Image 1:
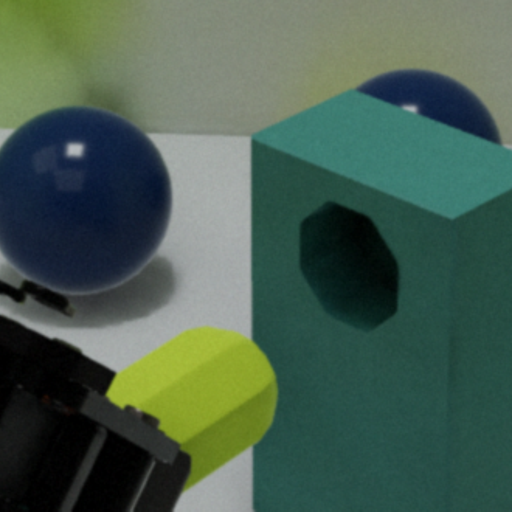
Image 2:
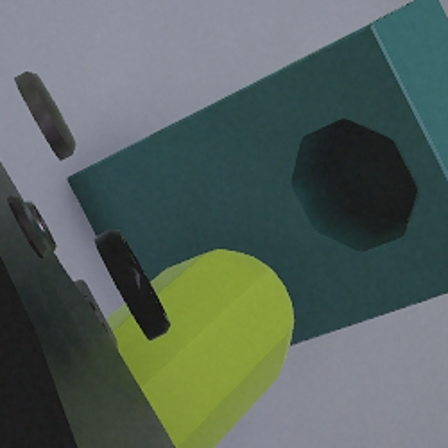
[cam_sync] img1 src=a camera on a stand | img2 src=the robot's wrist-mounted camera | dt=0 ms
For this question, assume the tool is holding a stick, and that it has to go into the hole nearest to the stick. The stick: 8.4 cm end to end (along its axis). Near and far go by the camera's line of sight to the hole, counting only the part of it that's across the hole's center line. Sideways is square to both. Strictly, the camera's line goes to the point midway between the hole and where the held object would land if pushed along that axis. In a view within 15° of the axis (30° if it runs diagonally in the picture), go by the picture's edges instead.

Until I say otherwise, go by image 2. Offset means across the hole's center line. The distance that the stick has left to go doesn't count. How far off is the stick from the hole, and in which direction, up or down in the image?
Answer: 3.4 mm down

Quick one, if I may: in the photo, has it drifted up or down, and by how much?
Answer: Down, 3.4 mm

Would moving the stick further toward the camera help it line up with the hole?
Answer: Yes

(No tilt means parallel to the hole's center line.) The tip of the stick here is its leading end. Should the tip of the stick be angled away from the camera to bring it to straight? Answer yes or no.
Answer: yes

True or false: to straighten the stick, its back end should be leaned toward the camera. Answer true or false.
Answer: true

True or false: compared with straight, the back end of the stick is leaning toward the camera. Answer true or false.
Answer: false

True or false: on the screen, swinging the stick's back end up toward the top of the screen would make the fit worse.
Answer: False

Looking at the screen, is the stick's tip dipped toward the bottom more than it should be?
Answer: No
